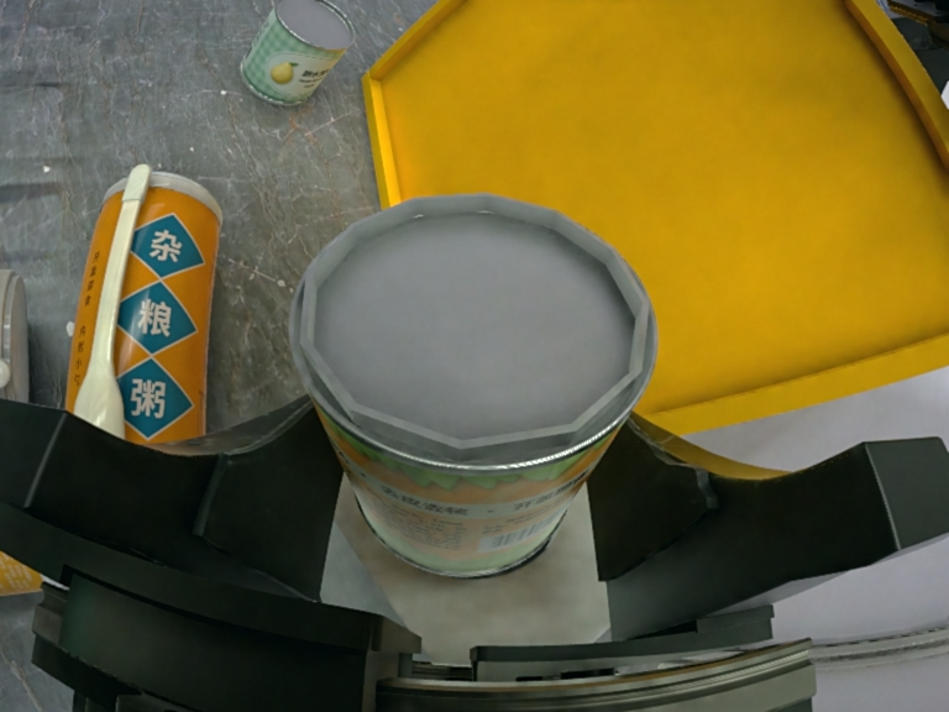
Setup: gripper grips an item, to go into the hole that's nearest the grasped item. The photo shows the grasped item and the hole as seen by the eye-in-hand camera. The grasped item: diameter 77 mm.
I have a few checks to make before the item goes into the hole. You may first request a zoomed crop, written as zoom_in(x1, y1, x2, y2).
zoom_in(160, 132, 740, 712)
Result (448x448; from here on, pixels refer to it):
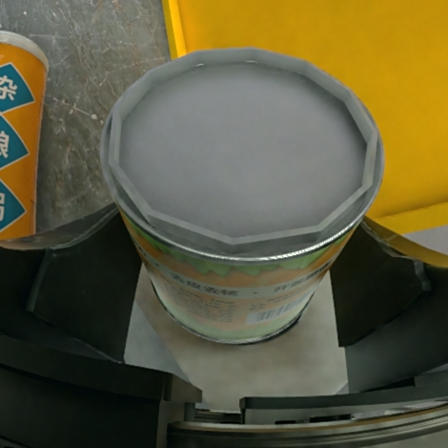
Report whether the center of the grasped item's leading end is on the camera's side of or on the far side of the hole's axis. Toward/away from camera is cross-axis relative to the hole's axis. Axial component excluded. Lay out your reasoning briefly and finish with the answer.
Leading end at (234, 259), hole at (242, 272)
Gap along the axis ≈ 26.2 mm
Pushed straight in, it lands at (232, 280)
Its miss has a component of 8.8 px towards the camera
Scale that way ≈ 1.77 px/mm
Offset = 8.8 / 1.77 = 5.0 mm
Answer: camera's side
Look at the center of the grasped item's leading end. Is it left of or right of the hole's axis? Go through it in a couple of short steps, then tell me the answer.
Leading end at (234, 259), hole at (242, 272)
Gap along the axis ≈ 26.2 mm
Pushed straight in, it lands at (232, 280)
Its miss has a component of 8.6 px left
Scale that way ≈ 1.93 px/mm
Offset = 8.6 / 1.93 = 4.5 mm
Answer: left
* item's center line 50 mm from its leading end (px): (239, 196)
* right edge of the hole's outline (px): (315, 278)
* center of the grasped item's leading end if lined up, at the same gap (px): (245, 250)
